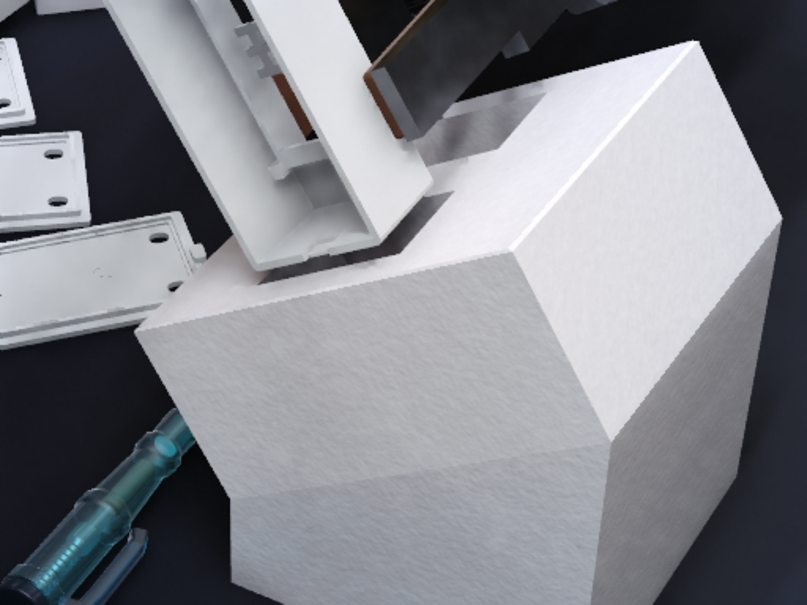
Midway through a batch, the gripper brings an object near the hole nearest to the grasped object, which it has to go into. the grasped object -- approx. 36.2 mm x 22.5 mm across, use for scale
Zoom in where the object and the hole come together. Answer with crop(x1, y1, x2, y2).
crop(130, 0, 610, 480)
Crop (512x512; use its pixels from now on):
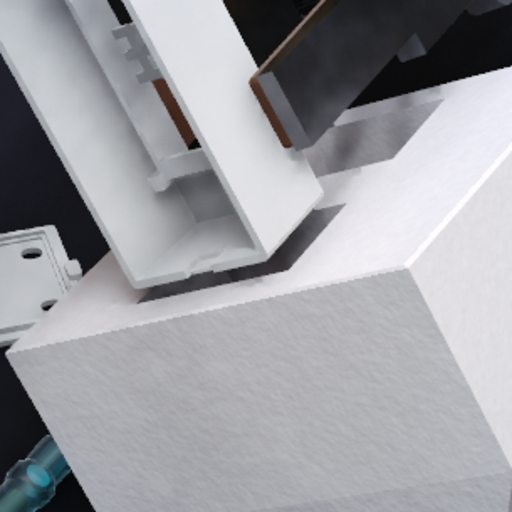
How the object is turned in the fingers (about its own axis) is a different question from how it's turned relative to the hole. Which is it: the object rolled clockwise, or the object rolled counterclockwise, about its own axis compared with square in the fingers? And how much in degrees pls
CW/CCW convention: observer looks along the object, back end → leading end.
clockwise, 9 degrees
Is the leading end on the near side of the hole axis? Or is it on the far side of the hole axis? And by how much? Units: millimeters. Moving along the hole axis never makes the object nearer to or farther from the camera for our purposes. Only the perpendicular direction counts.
near side, 4 mm
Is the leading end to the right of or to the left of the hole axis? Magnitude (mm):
left, 1 mm
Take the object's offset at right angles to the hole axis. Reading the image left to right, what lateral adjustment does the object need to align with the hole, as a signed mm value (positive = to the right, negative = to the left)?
+1 mm
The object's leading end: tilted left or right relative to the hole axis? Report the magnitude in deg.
0 degrees
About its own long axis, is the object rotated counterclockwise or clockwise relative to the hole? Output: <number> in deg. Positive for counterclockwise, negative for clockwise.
-2
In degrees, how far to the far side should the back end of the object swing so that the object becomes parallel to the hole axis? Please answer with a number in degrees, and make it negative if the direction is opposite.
-1
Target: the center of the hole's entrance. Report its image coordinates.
[243, 253]
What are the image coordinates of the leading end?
[232, 244]
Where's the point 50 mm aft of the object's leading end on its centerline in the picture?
[107, 16]
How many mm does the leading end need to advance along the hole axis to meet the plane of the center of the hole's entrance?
4 mm
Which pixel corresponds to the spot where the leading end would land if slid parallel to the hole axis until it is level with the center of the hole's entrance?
[241, 261]
